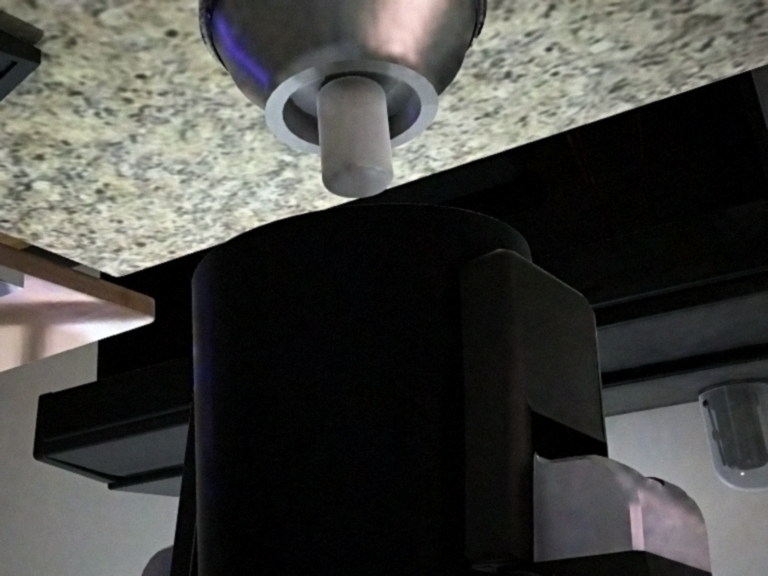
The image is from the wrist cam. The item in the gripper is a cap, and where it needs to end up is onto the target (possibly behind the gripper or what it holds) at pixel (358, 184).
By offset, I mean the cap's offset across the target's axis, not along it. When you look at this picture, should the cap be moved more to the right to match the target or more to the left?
right
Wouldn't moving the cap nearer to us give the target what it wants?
No
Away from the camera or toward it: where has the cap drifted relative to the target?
Toward it
